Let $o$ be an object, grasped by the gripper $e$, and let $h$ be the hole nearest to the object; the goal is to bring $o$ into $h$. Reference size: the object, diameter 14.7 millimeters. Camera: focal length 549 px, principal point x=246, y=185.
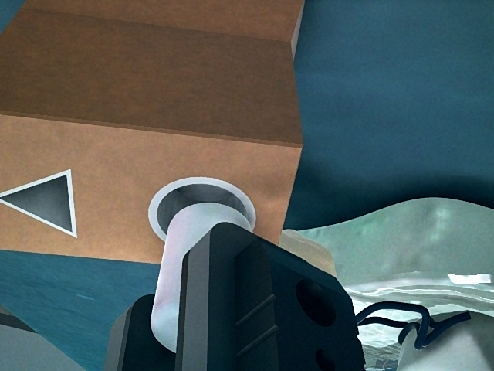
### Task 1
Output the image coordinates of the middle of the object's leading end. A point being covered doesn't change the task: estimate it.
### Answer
x=211, y=230

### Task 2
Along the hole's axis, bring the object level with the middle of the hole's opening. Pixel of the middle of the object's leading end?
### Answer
x=211, y=227

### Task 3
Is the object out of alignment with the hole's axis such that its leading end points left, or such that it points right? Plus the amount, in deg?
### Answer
right, 1°

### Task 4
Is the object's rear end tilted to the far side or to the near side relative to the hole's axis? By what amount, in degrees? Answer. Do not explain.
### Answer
0°

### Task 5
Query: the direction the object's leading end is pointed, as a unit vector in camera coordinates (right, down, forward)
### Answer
[0.03, -0.65, 0.76]

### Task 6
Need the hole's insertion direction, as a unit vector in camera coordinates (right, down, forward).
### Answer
[0.00, -0.65, 0.76]

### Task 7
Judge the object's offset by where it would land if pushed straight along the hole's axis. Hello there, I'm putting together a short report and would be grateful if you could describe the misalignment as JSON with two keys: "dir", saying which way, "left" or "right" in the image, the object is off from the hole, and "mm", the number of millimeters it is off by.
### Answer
{"dir": "right", "mm": 1.7}

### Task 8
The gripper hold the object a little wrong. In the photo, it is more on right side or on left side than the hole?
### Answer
Right side

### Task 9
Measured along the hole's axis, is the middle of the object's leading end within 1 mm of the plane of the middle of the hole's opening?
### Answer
yes

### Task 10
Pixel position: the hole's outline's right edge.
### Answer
x=247, y=221

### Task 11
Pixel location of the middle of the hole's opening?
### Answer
x=202, y=218

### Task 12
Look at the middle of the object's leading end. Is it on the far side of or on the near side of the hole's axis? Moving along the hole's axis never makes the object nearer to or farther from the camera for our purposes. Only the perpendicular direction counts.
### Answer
far side

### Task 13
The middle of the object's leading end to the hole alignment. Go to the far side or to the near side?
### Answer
near side
